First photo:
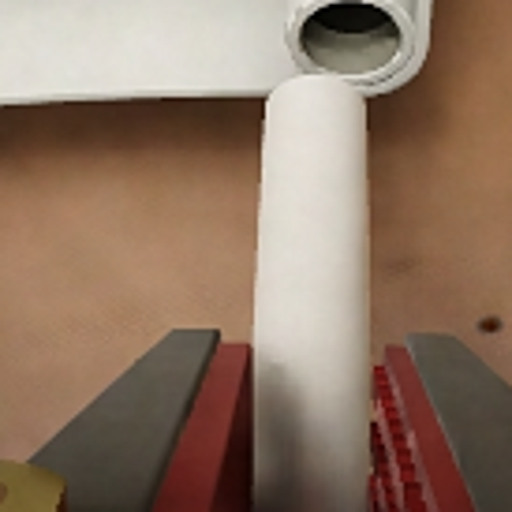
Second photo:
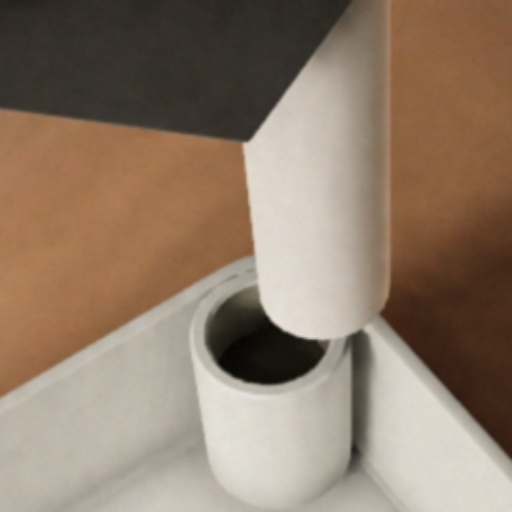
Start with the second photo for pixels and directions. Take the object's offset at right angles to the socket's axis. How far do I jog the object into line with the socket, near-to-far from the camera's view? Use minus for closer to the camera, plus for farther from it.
+1.4 mm
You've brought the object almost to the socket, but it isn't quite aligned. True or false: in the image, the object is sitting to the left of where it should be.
False
